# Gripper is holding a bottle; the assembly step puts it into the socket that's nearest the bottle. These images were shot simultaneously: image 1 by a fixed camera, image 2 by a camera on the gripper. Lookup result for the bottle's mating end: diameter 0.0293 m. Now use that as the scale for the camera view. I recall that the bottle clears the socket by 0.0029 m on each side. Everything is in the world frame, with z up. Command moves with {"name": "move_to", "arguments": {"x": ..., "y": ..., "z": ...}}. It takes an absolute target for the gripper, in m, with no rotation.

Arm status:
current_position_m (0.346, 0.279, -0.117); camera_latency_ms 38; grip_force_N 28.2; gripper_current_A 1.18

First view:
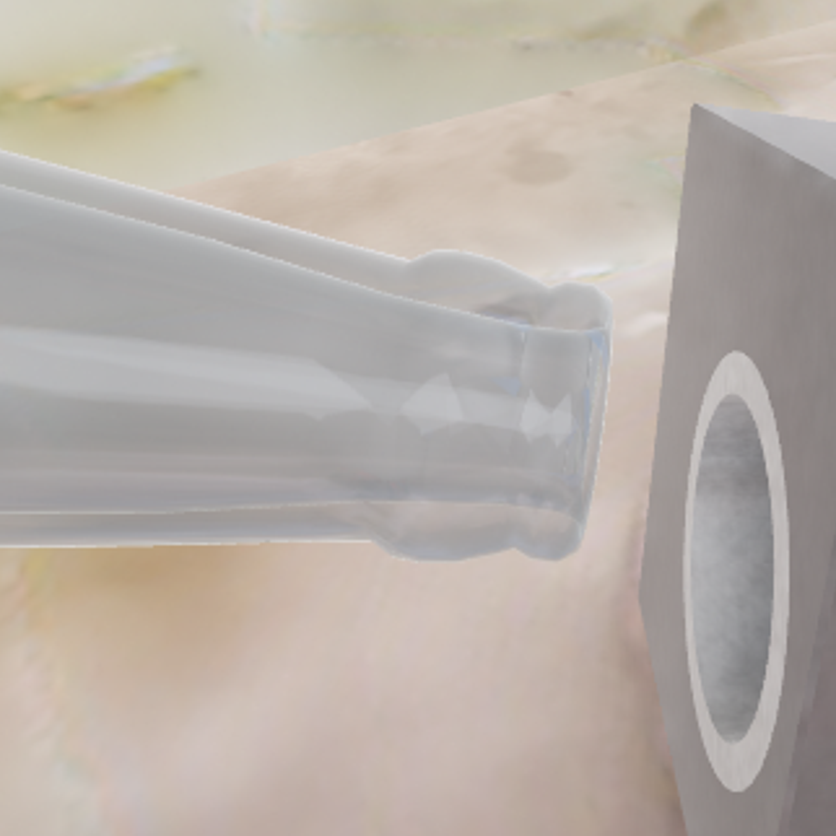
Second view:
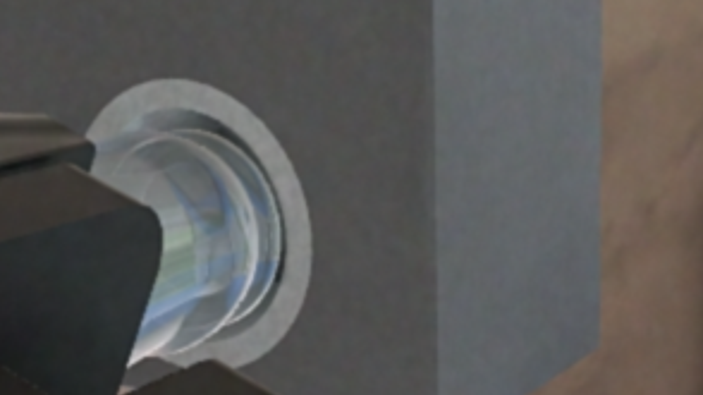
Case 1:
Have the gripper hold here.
{"name": "move_to", "arguments": {"x": 0.346, "y": 0.279, "z": -0.117}}
